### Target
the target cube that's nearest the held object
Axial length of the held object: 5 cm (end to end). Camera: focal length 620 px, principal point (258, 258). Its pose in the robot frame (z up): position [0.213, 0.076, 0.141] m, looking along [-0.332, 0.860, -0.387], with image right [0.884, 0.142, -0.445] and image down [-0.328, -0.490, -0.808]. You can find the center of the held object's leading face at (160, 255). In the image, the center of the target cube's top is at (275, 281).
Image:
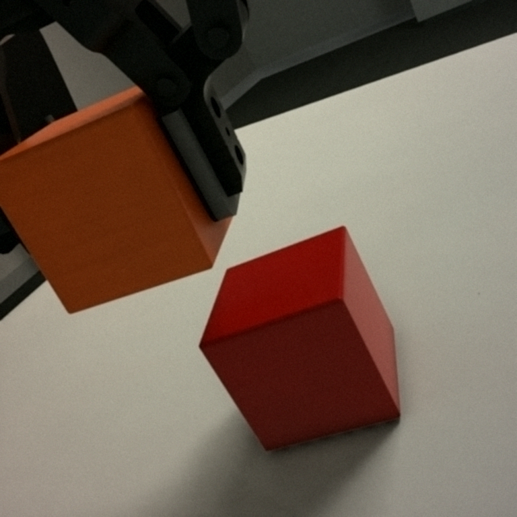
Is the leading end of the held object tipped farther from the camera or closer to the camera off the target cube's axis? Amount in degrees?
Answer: 0°

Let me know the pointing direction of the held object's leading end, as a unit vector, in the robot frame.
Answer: [-0.06, -0.03, -1.00]

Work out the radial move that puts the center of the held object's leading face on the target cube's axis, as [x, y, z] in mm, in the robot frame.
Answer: [28.5, 7.2, 0.0]

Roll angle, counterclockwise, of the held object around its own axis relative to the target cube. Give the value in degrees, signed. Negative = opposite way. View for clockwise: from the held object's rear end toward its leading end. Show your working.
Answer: Across its leading end, its midline runs from (97, 277) to (228, 232)
Matched to the target cube, that would run from (97, 276) to (228, 233)
So it's rolled about 2° counterclockwise
Final answer: 2

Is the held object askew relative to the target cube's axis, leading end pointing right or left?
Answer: left

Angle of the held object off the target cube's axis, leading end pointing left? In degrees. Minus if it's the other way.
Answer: 4

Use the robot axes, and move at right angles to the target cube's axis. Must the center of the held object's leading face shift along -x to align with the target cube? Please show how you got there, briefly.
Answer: Move right ≈ 28.9 mm, along [0.91, 0.42, 0.00]
Move farther from the camera ≈ -5.6 mm, along [-0.42, 0.91, 0.00]
x: 28.9 × 0.91 + -5.6 × -0.42 = 28.7 mm
Final answer: no

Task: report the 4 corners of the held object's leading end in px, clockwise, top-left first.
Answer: (120, 245), (240, 202), (213, 269), (68, 317)

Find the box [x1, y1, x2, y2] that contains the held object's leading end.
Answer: [68, 202, 240, 317]

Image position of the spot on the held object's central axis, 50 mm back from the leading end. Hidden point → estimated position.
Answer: (85, 115)

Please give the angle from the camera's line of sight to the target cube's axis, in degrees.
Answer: 65°

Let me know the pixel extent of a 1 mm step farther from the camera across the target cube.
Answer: 1.3

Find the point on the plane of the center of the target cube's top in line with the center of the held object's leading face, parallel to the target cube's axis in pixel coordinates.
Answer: (199, 317)
